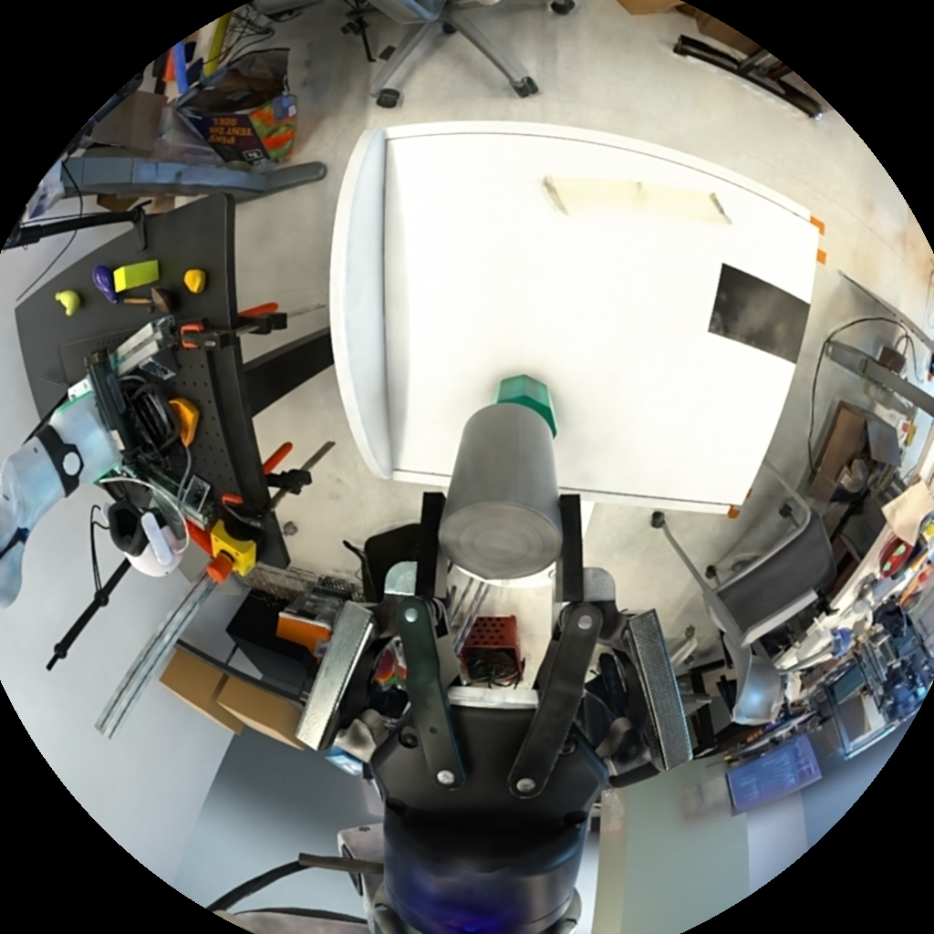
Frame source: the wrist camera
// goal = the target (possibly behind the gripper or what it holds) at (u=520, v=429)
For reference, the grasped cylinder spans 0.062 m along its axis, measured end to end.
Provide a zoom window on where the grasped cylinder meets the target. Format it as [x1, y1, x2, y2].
[410, 330, 660, 580]
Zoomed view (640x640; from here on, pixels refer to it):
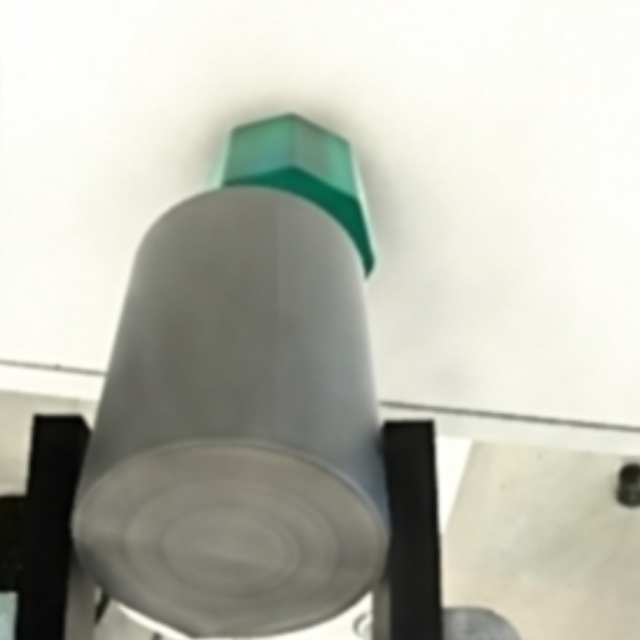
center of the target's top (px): (282, 255)
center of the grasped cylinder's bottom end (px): (247, 285)
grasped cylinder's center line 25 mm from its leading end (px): (242, 374)
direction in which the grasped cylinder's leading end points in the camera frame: [0.12, -0.64, 0.76]
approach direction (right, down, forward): [0.15, -0.52, 0.84]
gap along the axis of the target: 30.9 mm
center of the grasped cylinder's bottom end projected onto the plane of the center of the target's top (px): (254, 218)

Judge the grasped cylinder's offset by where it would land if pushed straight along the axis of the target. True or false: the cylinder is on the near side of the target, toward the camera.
True

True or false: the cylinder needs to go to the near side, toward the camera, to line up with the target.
False

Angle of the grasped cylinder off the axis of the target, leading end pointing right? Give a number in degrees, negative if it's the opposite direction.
-1

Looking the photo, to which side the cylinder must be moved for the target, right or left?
Right

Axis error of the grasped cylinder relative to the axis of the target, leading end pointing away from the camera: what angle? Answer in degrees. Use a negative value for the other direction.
-8

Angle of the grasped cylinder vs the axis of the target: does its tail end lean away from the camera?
yes
